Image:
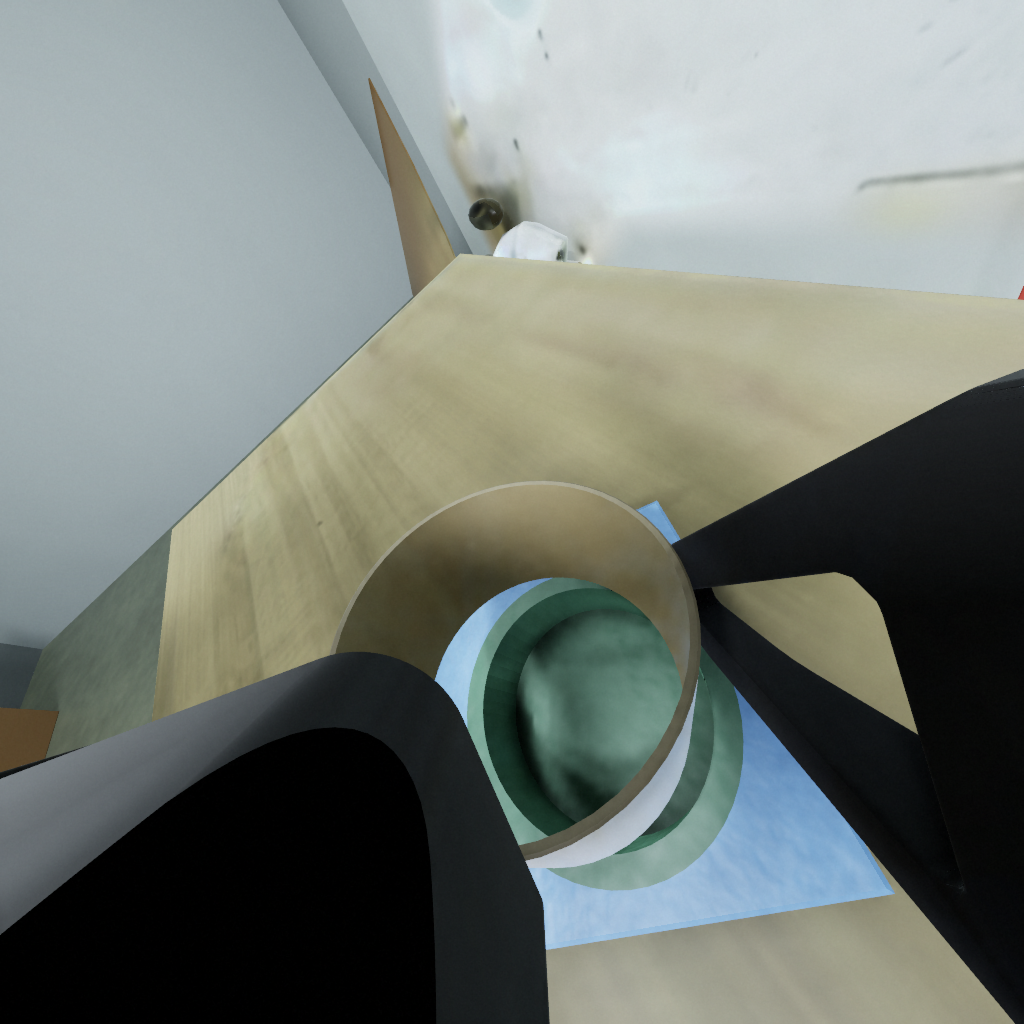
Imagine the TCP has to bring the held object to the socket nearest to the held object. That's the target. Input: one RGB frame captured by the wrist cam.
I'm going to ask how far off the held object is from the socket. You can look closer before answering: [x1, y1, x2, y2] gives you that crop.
[370, 510, 870, 1010]
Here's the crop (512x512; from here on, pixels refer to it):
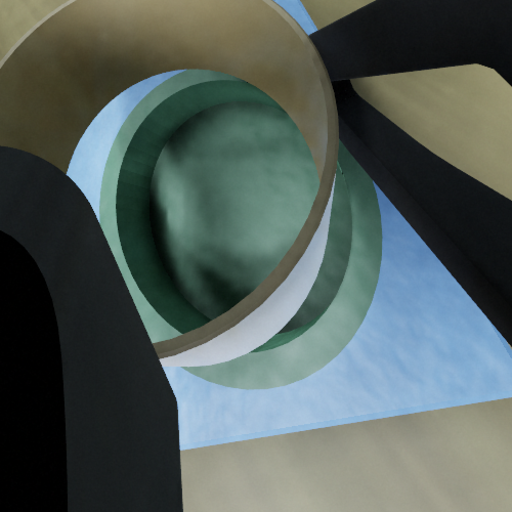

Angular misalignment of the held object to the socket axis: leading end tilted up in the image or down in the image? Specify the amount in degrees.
down, 13°

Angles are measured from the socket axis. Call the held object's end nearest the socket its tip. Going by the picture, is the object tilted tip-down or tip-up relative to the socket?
tip-down

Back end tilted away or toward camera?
toward

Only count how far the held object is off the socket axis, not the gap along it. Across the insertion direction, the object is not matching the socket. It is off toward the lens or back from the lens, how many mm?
Back from the lens, 4 mm.

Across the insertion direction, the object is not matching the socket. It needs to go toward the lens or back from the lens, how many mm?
Toward the lens, 4 mm.

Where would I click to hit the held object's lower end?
[179, 179]

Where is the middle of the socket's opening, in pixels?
[217, 193]

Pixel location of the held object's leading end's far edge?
[76, 140]

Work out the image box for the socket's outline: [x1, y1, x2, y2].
[115, 80, 352, 352]

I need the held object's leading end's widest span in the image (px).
300 px

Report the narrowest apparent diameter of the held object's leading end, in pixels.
271 px

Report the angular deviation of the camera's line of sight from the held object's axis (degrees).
23°

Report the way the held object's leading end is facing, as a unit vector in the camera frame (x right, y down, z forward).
[0.30, 0.67, 0.68]

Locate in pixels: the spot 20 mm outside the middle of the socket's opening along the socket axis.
[198, 186]

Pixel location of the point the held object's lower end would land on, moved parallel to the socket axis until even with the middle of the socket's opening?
[207, 189]

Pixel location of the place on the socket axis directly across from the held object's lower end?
[191, 184]

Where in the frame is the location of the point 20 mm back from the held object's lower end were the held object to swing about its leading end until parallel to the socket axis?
[150, 169]

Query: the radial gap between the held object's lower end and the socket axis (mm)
4 mm
